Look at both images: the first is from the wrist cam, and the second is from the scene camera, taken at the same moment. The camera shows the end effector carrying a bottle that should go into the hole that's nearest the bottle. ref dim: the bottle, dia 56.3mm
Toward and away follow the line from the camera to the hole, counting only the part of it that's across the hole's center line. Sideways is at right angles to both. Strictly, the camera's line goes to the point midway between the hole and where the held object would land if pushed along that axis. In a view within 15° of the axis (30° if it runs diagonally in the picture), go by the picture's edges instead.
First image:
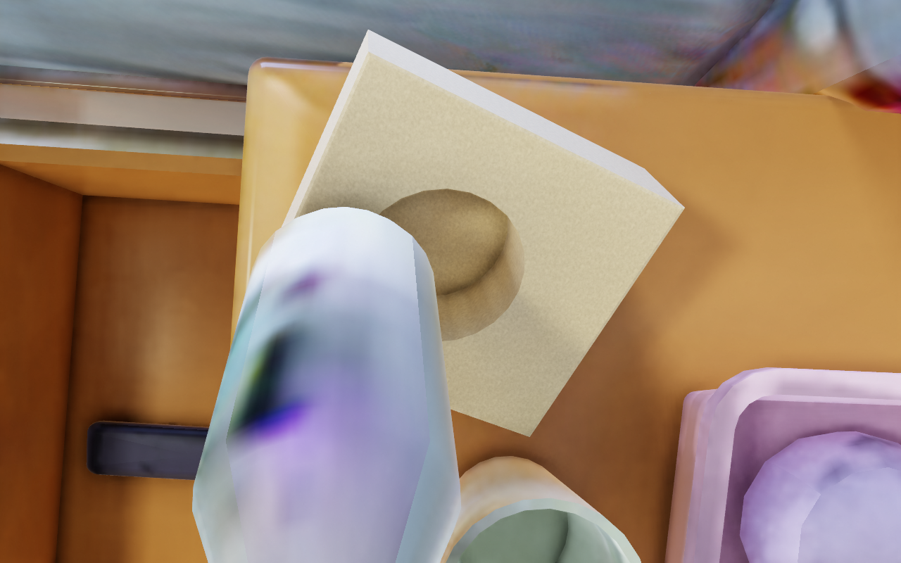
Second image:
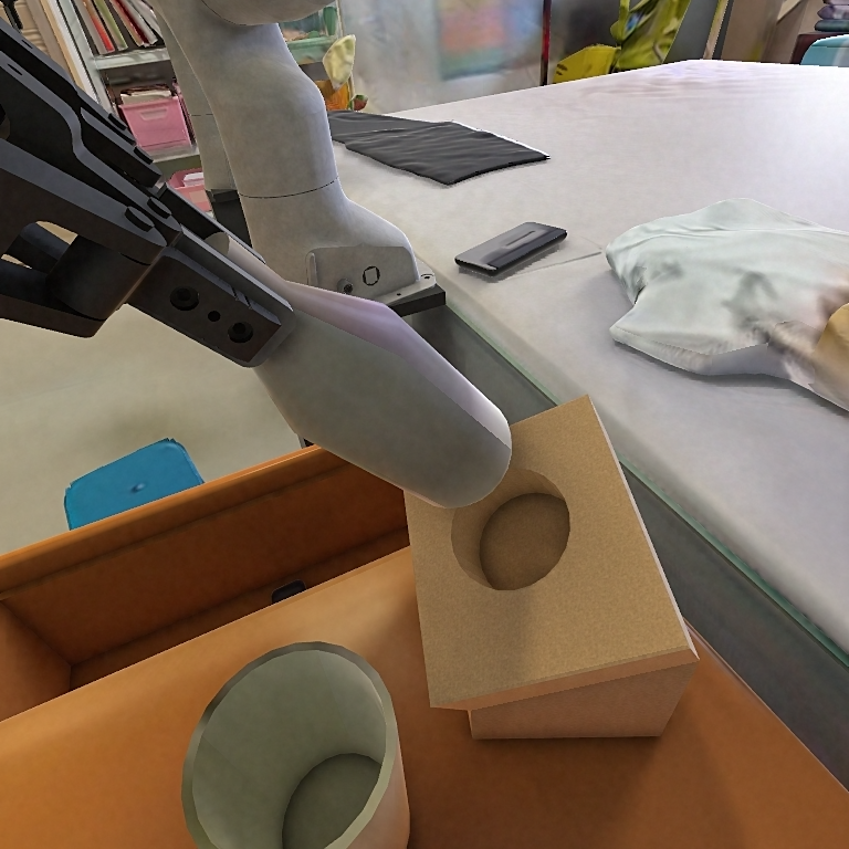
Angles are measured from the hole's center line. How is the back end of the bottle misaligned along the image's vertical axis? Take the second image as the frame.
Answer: Tilted down
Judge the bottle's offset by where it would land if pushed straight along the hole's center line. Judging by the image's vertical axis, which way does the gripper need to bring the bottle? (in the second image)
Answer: Down
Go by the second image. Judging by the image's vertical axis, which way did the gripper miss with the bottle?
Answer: Up
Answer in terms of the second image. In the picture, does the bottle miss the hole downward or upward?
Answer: It misses upward in the picture.
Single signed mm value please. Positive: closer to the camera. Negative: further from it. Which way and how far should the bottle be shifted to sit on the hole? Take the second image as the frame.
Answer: 31.8
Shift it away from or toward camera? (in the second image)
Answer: Toward
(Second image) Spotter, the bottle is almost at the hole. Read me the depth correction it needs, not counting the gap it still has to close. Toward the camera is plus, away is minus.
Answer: +31.8 mm
